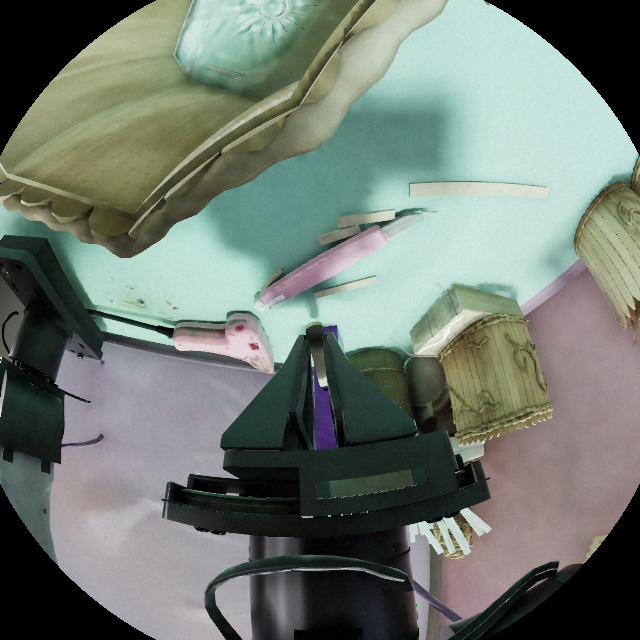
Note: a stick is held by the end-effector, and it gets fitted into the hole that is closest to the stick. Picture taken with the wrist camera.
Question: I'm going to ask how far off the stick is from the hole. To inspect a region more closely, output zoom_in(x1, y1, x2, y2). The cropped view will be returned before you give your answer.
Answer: zoom_in(280, 330, 380, 430)
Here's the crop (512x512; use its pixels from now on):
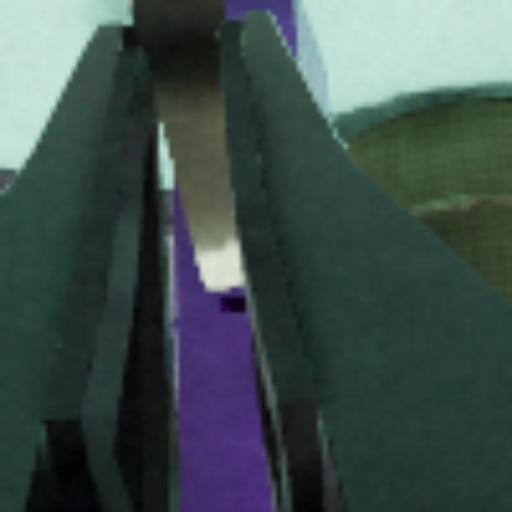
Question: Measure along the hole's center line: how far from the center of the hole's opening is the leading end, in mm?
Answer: Hard to tell at this size: probably 0 to 24 mm. A closer look would help.
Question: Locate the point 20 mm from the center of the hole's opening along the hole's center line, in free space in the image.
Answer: (225, 273)
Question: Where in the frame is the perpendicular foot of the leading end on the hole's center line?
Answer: (232, 282)
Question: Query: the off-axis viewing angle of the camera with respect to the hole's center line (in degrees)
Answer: 19
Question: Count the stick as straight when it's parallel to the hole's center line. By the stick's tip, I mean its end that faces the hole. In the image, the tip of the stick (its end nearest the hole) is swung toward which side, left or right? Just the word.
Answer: left
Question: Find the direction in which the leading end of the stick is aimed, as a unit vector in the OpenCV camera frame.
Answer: [0.07, 0.51, 0.86]
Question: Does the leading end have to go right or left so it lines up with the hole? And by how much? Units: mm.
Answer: 0.2 mm right
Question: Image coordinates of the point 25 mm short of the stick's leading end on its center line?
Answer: (222, 239)
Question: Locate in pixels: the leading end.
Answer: (231, 281)
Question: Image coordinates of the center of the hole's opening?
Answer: (248, 302)
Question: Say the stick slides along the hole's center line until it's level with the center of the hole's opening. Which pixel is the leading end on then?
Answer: (247, 302)
